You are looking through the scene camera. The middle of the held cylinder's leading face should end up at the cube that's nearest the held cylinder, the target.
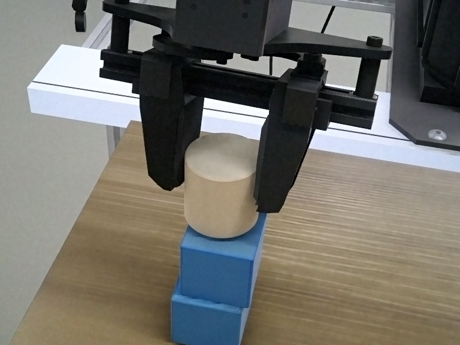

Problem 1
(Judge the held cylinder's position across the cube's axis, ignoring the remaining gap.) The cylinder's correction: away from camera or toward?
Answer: Toward the camera.

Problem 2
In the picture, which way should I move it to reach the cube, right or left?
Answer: right

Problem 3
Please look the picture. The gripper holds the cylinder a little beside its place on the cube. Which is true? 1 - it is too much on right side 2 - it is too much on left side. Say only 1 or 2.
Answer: 2

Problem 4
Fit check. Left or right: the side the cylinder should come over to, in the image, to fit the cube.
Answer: Right
